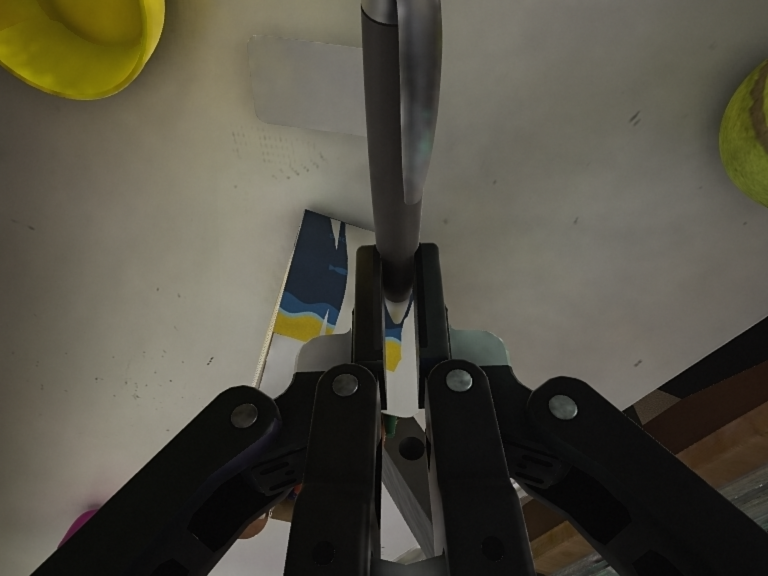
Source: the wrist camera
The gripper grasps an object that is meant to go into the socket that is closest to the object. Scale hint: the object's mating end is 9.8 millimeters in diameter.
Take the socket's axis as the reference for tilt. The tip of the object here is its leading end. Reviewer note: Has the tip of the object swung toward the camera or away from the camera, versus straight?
The tip has swung 23° away from the camera.
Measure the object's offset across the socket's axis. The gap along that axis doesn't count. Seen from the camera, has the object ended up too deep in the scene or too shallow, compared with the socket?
Too shallow
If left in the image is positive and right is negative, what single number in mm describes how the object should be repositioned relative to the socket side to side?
-6.9 mm
